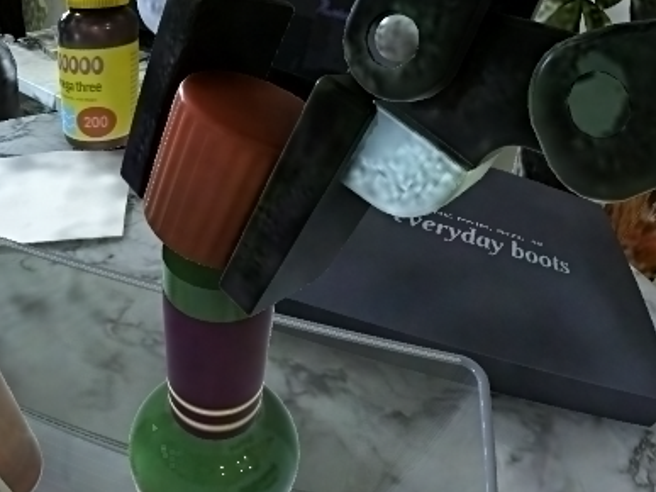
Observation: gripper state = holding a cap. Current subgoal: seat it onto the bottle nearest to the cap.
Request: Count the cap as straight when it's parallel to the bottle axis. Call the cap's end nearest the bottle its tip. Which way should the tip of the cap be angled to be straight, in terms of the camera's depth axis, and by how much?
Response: Toward the camera, 3°

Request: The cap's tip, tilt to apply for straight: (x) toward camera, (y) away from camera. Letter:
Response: x

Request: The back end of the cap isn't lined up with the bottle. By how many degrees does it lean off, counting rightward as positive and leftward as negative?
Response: +16°

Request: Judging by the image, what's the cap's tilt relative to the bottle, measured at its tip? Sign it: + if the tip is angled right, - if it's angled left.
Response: -16°

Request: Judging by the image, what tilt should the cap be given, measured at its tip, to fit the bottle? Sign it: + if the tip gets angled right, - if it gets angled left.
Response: 16°

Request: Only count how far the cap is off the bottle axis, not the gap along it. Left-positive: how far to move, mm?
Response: -1.6 mm

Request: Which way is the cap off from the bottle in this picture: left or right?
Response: left

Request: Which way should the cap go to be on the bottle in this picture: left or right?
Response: right
